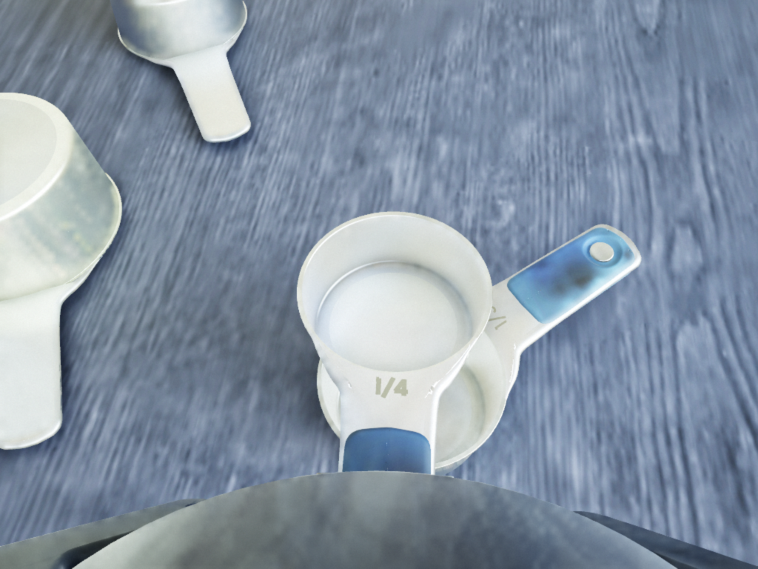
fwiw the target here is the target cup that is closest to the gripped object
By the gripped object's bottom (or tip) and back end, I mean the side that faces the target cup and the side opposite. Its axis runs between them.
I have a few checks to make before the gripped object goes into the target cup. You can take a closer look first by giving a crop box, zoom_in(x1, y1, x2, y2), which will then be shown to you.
zoom_in(230, 170, 580, 520)
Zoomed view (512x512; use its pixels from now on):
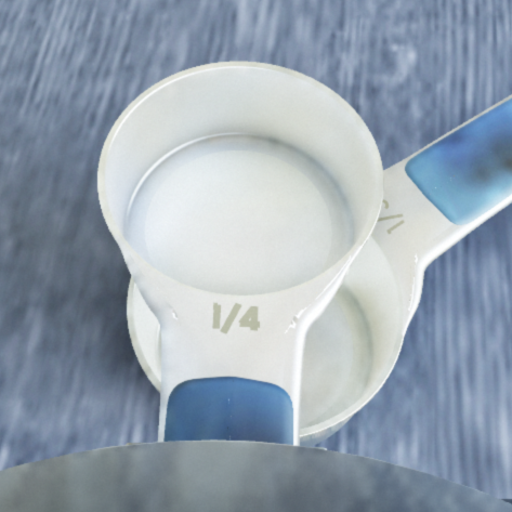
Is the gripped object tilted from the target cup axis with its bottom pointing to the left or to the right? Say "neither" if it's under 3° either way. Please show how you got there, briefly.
Bottom at (238, 229)
20 mm back along its center line: (240, 183)
If it were straight, that would be at (238, 185)
The difference has a component of 1.7 px to the right
At about 4.63 px/mm, that's 1.7 / 4.63 = 0.4 mm
Its back end leans asin(0.4 / 20) = 1° that way, so its bottom points to the left
=> neither
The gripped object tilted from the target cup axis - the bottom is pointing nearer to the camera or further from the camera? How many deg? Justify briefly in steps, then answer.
If it were straight, the gripped object would be seen about 28° from end-on
It's seen about 29° from end-on
Its back end leans 29 - 28 = 1° further from the camera, so its bottom points nearer to the camera
=> nearer, 1°
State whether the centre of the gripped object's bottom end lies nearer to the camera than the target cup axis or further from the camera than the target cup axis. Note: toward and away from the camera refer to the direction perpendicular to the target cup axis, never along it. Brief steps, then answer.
Bottom at (238, 229), target cup at (266, 300)
Gap along the axis ≈ 11.4 mm
Pushed straight in, it lands at (238, 251)
Its miss has a component of 47.9 px further from the camera
Scale that way ≈ 3.78 px/mm
Offset = 47.9 / 3.78 = 12.7 mm
=> further
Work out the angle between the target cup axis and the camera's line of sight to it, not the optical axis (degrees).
24°
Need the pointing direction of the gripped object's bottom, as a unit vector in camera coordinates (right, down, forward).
[0.00, 0.55, 0.84]
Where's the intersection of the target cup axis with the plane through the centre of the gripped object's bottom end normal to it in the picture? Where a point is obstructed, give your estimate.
(267, 279)
